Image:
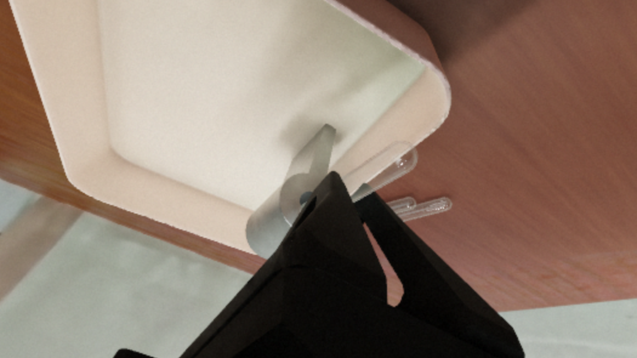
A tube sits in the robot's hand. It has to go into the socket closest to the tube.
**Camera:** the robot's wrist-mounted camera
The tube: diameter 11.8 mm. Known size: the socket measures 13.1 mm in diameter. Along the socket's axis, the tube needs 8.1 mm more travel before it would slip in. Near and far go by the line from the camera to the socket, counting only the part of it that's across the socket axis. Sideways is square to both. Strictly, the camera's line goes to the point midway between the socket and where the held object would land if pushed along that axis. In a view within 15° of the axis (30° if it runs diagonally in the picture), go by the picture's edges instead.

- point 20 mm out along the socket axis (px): (329, 188)

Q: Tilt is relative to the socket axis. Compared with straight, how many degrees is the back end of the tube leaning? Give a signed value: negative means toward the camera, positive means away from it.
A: -4°

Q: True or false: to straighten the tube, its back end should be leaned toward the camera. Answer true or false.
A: false
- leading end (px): (310, 213)

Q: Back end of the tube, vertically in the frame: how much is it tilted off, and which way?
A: 2°, down

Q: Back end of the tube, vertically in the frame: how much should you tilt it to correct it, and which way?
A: 2°, up
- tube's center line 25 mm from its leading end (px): (335, 197)
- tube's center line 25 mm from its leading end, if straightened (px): (336, 194)

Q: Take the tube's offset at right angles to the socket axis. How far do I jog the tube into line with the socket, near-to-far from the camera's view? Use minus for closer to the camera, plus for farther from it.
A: +10 mm
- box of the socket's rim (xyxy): [299, 191, 321, 214]

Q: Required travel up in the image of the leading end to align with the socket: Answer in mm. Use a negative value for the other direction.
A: 4

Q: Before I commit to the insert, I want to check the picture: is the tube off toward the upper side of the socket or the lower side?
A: It's off toward the lower side in the picture.
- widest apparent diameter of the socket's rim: 24 px
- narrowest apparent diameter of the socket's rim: 20 px
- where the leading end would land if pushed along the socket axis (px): (302, 218)
